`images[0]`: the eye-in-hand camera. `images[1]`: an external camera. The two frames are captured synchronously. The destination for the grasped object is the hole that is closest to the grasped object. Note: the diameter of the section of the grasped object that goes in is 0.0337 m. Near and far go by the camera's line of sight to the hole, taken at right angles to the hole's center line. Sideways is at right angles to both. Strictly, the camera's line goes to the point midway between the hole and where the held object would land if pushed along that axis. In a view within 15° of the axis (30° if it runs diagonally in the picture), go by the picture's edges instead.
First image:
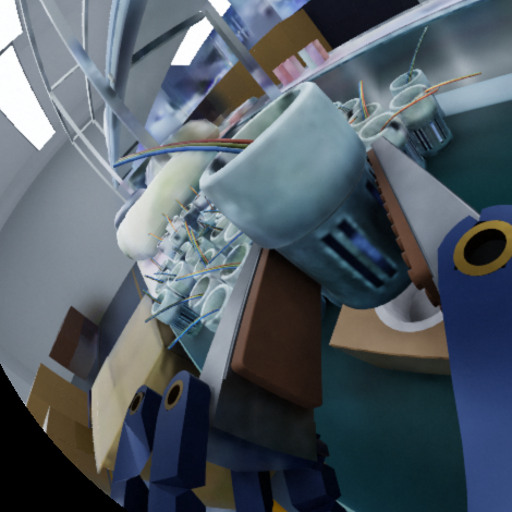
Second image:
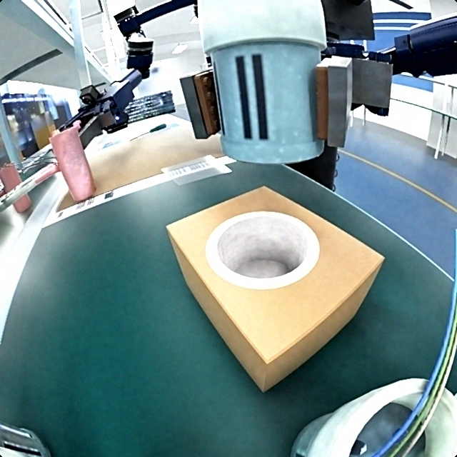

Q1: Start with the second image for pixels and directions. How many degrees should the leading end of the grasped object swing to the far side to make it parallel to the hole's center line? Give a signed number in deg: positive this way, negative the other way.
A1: 0

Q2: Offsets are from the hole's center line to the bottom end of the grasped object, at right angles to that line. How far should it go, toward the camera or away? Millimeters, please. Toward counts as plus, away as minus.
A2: +9 mm

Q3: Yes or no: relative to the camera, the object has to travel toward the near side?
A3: Yes

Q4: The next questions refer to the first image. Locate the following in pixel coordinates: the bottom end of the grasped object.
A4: [376, 259]

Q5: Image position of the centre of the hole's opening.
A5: [417, 282]

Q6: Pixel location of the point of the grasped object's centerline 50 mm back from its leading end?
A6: [258, 137]

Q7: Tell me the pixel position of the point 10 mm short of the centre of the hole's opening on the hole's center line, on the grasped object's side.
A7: [406, 270]

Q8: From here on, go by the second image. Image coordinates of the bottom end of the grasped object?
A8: [272, 147]

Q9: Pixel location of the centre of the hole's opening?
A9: [262, 242]

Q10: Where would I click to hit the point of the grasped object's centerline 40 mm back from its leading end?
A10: [262, 26]

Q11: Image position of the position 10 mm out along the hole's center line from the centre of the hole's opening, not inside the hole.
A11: [262, 221]

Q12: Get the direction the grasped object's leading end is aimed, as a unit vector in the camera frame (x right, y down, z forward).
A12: [0.12, 0.79, 0.60]

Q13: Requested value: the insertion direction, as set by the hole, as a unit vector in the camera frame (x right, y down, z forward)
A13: [0.11, 0.79, 0.60]

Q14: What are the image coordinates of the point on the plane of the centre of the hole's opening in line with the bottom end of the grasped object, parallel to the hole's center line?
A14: [273, 228]

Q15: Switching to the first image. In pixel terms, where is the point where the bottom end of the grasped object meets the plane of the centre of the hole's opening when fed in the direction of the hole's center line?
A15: [423, 302]

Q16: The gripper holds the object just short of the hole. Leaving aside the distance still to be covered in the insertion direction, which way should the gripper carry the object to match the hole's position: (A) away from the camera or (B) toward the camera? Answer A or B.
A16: A

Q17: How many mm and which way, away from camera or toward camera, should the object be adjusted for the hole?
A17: 9 mm away from the camera.
